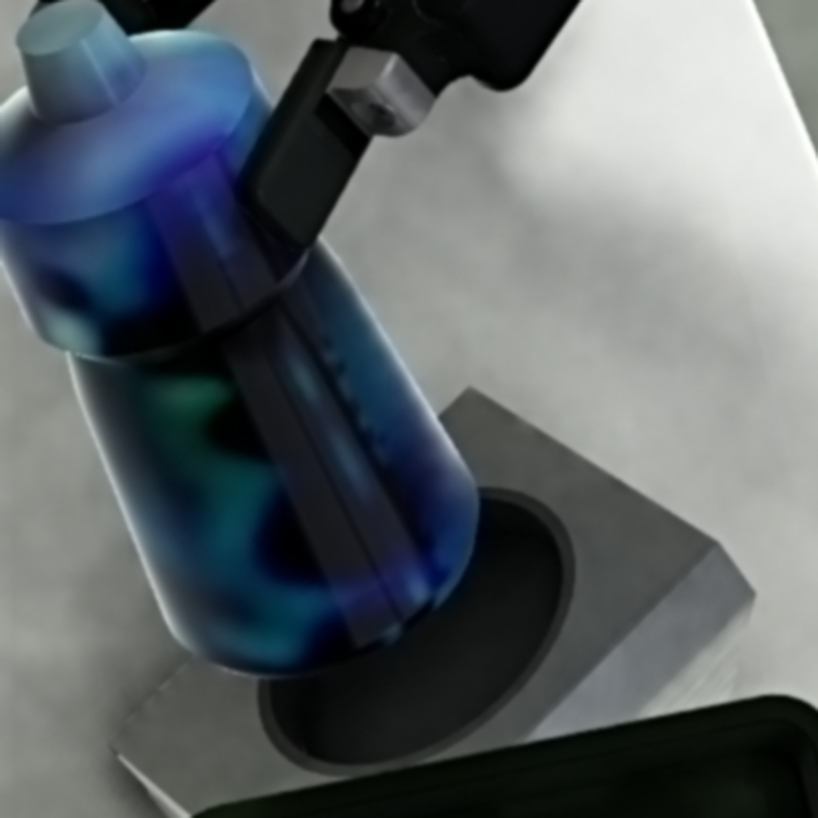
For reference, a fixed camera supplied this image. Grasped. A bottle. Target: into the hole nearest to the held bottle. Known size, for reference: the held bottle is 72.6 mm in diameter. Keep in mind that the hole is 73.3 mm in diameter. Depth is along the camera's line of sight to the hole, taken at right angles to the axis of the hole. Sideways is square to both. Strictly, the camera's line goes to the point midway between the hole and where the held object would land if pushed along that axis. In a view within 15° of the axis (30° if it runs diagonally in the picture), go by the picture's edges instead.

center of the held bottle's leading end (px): (329, 567)
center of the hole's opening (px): (414, 628)
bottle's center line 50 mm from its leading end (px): (243, 396)
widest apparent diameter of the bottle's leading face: 316 px
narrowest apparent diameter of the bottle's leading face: 191 px
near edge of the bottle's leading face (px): (392, 646)
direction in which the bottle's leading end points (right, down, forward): [0.28, 0.73, 0.63]
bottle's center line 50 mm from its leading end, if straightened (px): (206, 419)
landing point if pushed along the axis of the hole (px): (380, 629)
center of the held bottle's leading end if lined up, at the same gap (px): (363, 566)
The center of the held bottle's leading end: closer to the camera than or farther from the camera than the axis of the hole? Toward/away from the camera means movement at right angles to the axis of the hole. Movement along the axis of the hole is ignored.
farther
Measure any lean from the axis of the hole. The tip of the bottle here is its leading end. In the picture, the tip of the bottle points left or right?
left
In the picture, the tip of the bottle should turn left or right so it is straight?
right
